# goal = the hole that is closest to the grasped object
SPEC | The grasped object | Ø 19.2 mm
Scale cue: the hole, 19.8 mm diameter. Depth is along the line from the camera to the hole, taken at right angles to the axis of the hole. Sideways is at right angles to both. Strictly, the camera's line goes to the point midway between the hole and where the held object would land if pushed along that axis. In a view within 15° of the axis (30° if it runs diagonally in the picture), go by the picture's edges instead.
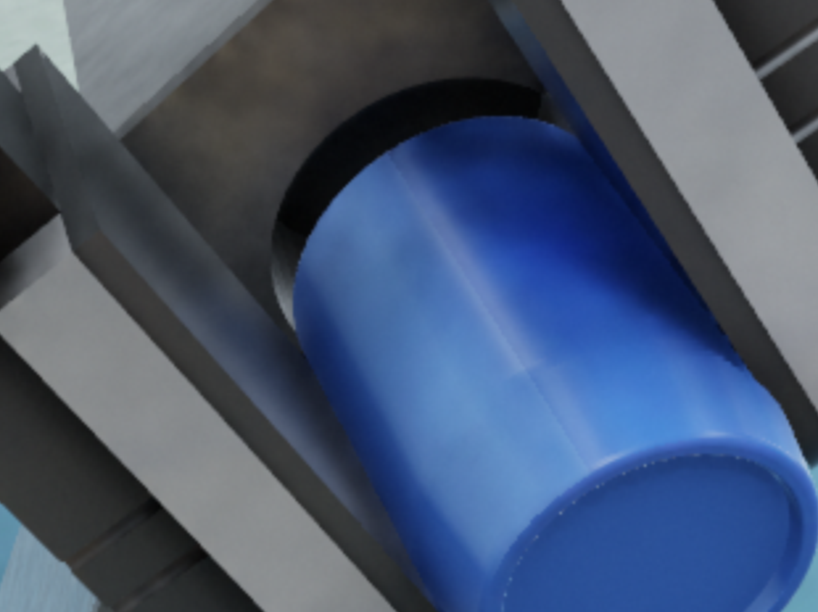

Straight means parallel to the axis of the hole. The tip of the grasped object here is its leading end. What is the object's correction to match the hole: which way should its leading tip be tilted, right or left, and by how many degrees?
Right, 6 degrees
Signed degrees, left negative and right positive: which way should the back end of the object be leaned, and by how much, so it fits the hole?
-6°
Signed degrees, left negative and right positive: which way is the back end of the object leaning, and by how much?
+6°
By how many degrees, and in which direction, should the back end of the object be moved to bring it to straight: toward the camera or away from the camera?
7°, toward the camera
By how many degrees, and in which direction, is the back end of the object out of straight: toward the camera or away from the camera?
7°, away from the camera
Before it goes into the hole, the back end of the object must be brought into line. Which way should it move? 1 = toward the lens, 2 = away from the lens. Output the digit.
1
